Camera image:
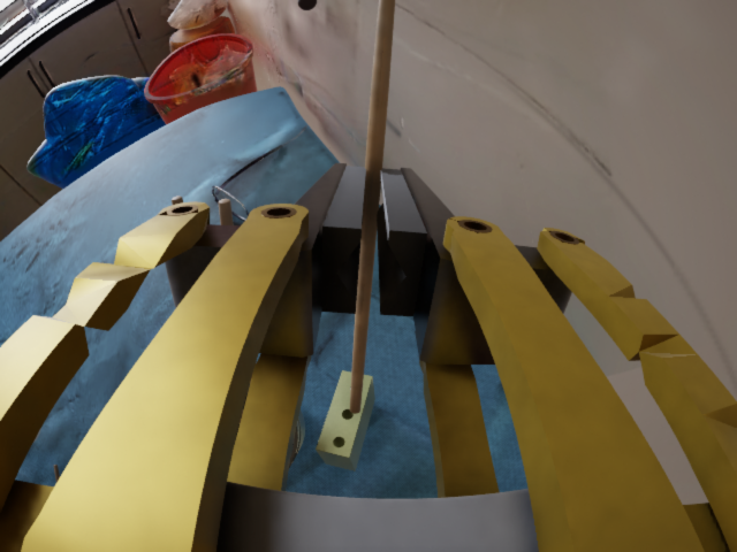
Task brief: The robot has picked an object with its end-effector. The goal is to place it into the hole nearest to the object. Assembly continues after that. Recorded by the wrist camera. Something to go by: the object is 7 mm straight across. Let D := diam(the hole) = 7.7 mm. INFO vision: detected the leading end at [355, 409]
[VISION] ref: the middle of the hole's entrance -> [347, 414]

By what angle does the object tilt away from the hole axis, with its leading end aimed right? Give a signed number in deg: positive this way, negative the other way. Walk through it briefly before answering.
Leading end at [355, 409]
50 mm back along its center line: [359, 355]
If it were straight, that would be at [345, 371]
The difference has a component of 17.4 px right
At about 1.94 px/mm, that's 17.4 / 1.94 = 9.0 mm
Its tail end leans asin(9.0 / 50) = 10° that way, so its leading end points left
=> -10
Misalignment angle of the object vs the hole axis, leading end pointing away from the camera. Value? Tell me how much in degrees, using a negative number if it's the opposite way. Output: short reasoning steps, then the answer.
Leading end at [355, 409]
50 mm back along its center line: [359, 355]
If it were straight, that would be at [345, 371]
The difference has a component of 13.4 px farther from the camera
At about 1.64 px/mm, that's 13.4 / 1.64 = 8.2 mm
Its tail end leans asin(8.2 / 50) = 9° that way, so its leading end points closer to the camera
=> -9
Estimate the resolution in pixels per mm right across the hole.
1.5
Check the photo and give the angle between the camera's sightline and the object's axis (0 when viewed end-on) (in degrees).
35
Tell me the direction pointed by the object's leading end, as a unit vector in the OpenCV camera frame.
[-0.07, 0.84, 0.53]
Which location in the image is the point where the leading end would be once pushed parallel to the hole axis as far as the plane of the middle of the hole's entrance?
[356, 414]
